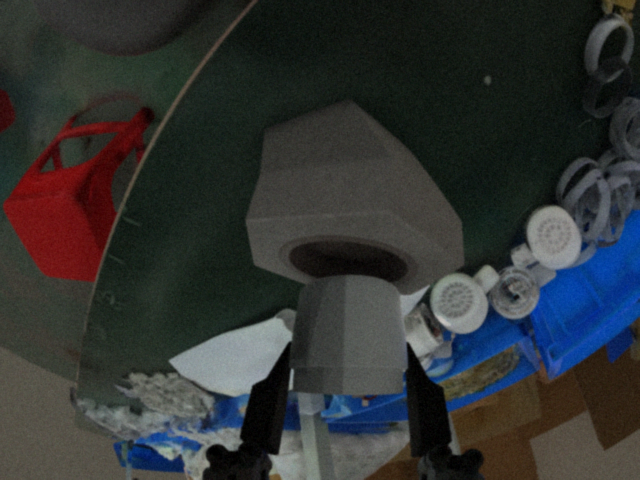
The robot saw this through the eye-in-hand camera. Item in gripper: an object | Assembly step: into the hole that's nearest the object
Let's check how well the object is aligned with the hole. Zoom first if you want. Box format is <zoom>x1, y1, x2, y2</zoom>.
<zoom>130, 140, 430, 440</zoom>
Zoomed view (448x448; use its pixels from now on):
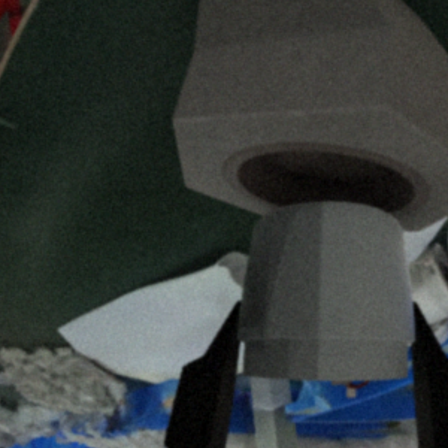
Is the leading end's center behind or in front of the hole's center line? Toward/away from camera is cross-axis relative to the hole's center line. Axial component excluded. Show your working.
Leading end at [328, 225], hole at [325, 190]
Gap along the axis ≈ 5.6 mm
Pushed straight in, it lands at [329, 211]
Its miss has a component of 20.5 px away from the viewer
Scale that way ≈ 0.92 px/mm
Offset = 20.5 / 0.92 = 22.3 mm
Final answer: behind
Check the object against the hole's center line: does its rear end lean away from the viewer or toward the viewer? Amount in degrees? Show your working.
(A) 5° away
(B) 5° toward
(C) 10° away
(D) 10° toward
If it were straight, the object would be seen about 75° from end-on
It's seen about 70° from end-on
Its rear end leans 75 - 70 = 5° toward the viewer, so its leading end points away from the viewer
Final answer: B
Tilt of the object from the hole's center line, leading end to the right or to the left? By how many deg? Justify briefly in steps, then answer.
Leading end at [328, 225]
50 mm back along its center line: [325, 363]
If it were straight, that would be at [308, 362]
The difference has a component of 16.2 px to the right
At about 2.95 px/mm, that's 16.2 / 2.95 = 5.5 mm
Its rear end leans asin(5.5 / 50) = 6° that way, so its leading end points to the left
Final answer: 6° left
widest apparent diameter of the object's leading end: 139 px
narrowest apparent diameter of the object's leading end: 47 px
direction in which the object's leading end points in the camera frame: [0.05, -0.87, 0.49]
